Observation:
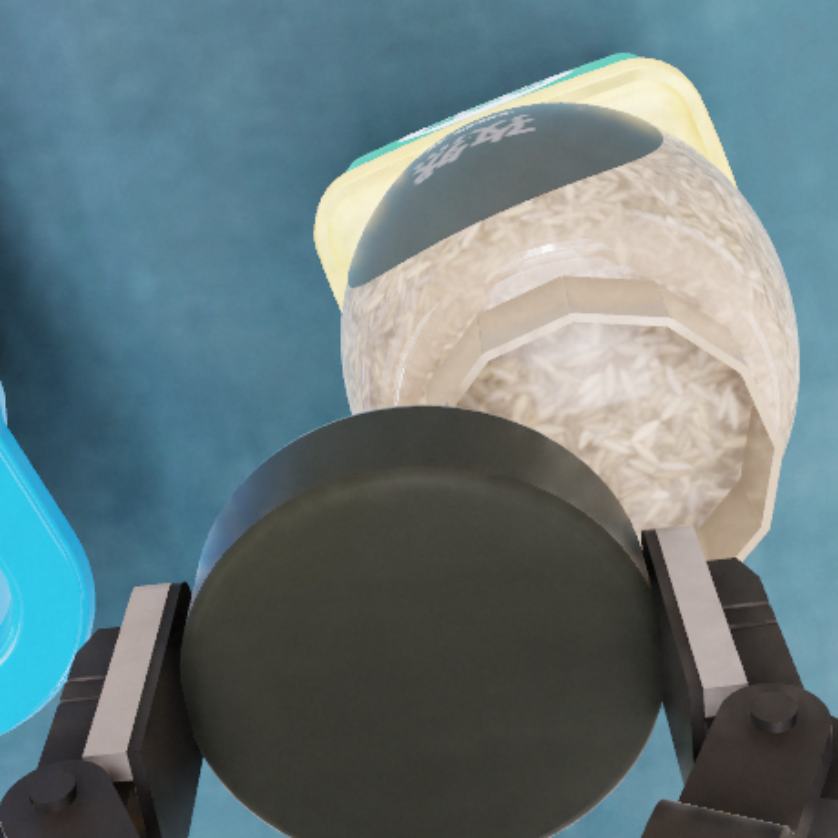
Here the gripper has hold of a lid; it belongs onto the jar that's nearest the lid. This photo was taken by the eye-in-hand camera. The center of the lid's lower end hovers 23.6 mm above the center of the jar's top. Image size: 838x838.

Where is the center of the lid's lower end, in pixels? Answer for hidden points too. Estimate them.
(422, 599)

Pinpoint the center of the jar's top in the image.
(602, 479)

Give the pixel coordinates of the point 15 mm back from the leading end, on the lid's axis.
(424, 665)

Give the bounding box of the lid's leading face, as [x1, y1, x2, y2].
[197, 400, 643, 776]

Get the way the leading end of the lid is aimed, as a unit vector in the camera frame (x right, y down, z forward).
[-0.03, -0.40, 0.91]

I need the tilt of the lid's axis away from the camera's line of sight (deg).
34 degrees

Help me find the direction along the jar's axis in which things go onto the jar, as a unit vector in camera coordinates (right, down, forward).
[-0.03, -0.38, 0.92]

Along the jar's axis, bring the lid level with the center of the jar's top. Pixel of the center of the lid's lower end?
(420, 516)

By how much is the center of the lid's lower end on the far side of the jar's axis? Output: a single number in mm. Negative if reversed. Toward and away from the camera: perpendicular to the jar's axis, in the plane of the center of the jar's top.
2.1

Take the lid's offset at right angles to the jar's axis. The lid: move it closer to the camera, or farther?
Closer

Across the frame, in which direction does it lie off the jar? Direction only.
left

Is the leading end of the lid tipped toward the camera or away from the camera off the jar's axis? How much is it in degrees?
toward, 1 degree
